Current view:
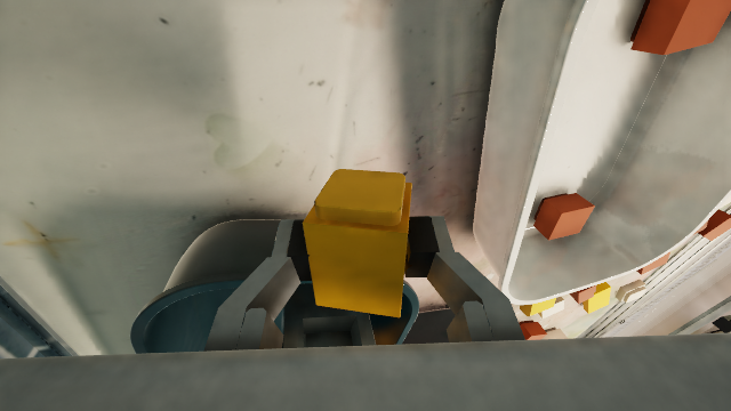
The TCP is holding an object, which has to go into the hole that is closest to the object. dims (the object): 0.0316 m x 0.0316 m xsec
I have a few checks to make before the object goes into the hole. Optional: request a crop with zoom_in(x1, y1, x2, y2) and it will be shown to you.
zoom_in(200, 31, 580, 411)
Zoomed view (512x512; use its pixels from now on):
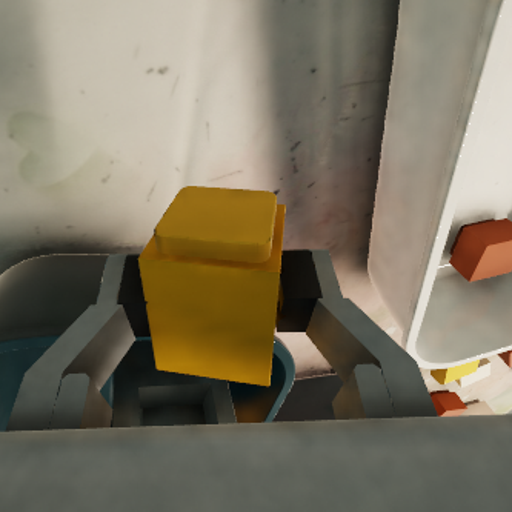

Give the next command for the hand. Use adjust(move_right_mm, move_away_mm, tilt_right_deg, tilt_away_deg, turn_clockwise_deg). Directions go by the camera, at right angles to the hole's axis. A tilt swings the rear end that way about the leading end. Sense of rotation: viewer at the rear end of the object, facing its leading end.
adjust(-4.1, 5.4, 15, 1, -23)

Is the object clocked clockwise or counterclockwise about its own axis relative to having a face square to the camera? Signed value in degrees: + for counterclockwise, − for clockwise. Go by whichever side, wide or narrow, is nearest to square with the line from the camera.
-11.3

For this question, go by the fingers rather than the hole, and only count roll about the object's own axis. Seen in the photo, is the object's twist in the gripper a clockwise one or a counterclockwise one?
It's a clockwise twist.

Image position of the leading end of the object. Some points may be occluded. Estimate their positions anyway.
(222, 334)

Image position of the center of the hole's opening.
(179, 421)

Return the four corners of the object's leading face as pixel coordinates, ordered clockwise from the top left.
(185, 294), (276, 305), (269, 386), (155, 369)

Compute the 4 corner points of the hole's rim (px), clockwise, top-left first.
(138, 387), (210, 383), (225, 458), (141, 468)

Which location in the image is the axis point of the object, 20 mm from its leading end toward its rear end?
(221, 283)

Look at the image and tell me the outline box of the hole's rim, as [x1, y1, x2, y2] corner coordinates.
[138, 383, 225, 468]

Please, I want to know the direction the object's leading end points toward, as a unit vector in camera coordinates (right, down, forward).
[0.01, 0.85, 0.53]

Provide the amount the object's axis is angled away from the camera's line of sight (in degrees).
42.7

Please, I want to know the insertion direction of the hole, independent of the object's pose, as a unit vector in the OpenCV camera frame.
[-0.24, 0.80, 0.56]

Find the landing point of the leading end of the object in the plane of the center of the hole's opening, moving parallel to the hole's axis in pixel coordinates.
(184, 437)
